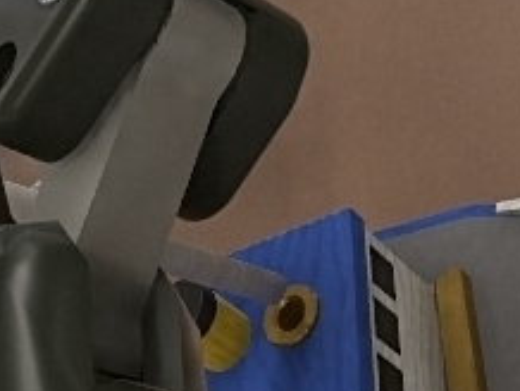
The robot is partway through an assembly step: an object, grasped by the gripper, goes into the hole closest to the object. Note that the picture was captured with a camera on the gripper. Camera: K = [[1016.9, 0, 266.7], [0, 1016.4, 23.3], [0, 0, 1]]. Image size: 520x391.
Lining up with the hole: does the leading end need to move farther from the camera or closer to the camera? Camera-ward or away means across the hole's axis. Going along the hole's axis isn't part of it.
farther
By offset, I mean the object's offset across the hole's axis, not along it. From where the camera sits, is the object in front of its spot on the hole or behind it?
in front
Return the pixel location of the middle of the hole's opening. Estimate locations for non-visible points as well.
(288, 314)
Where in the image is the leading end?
(279, 291)
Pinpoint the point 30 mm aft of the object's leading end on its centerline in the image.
(194, 264)
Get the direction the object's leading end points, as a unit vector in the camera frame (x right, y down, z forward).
[0.67, 0.38, 0.64]
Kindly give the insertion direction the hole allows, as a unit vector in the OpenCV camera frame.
[0.58, 0.59, 0.56]
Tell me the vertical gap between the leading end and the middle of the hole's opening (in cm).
1.04 cm
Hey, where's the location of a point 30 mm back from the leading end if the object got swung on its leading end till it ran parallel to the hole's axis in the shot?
(206, 234)
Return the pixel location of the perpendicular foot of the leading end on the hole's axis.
(265, 296)
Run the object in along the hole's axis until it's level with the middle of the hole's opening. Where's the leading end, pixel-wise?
(302, 308)
